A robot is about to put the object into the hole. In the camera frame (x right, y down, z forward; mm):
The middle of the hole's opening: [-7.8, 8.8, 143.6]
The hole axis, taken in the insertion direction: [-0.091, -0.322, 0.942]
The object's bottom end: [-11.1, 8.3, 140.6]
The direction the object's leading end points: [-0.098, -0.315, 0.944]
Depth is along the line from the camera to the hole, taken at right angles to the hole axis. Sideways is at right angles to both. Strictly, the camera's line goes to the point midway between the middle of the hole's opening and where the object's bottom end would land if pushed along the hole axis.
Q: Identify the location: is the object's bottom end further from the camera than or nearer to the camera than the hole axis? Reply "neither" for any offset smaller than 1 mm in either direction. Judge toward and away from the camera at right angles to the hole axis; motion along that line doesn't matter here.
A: nearer
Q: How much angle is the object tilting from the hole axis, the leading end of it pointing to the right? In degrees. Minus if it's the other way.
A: 0
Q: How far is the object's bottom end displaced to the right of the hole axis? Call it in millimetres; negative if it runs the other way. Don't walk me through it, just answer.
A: -3
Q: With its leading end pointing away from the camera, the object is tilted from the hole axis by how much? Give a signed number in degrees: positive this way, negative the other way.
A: 0
